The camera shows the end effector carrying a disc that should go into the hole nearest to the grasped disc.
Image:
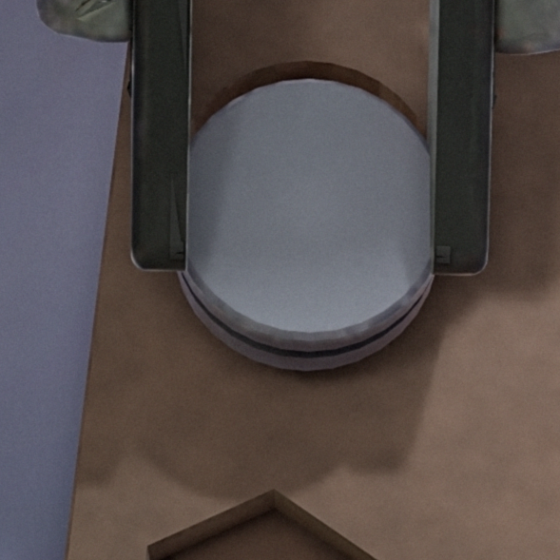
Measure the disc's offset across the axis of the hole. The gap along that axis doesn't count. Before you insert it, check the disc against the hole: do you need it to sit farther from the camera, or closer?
Farther
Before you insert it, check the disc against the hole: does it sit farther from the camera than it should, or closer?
Closer
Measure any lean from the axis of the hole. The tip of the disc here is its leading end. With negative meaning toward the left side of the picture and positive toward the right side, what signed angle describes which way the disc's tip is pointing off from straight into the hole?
-2°
